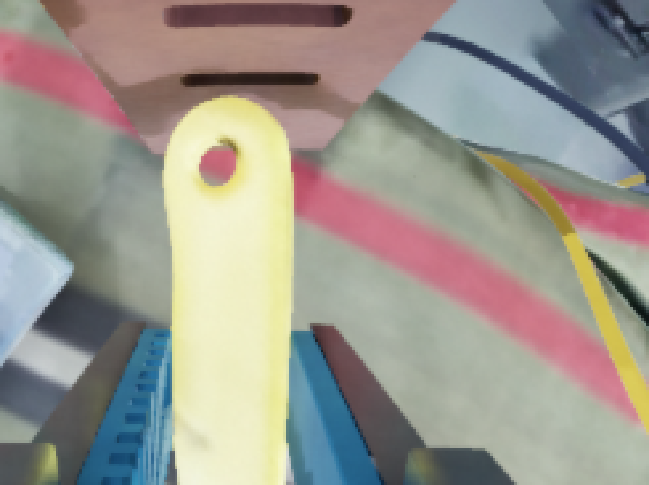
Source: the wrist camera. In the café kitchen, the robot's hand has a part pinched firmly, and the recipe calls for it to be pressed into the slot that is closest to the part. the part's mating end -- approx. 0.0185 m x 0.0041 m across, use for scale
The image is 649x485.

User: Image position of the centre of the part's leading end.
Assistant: [225, 98]

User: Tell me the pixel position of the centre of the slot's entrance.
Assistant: [250, 78]

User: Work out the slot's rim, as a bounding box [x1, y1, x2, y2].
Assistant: [180, 72, 320, 86]

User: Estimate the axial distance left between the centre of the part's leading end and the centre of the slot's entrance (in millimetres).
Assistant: 5.5

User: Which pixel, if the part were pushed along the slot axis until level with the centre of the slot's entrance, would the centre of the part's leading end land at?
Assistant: [224, 63]

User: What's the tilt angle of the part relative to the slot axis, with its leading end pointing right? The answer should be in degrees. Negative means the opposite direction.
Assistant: 0.8

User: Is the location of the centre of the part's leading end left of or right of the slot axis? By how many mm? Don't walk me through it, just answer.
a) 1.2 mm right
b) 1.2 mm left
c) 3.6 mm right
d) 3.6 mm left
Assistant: d

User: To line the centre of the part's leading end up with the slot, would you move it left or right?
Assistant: Right

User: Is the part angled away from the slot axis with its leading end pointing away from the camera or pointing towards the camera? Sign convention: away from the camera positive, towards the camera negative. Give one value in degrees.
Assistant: -0.7

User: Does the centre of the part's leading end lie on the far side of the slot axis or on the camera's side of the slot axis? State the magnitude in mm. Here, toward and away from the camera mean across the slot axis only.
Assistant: 8.1 mm to the camera's side

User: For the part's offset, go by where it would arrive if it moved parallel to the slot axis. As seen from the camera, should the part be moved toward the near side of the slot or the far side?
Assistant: far

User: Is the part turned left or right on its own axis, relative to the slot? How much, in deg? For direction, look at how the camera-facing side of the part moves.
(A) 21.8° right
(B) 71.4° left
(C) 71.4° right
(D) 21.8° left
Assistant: D

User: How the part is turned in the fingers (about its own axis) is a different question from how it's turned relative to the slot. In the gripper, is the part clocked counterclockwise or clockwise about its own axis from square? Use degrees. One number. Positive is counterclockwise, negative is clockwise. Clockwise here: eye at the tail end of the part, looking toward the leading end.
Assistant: 22.3

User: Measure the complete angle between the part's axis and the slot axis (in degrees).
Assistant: 1.1
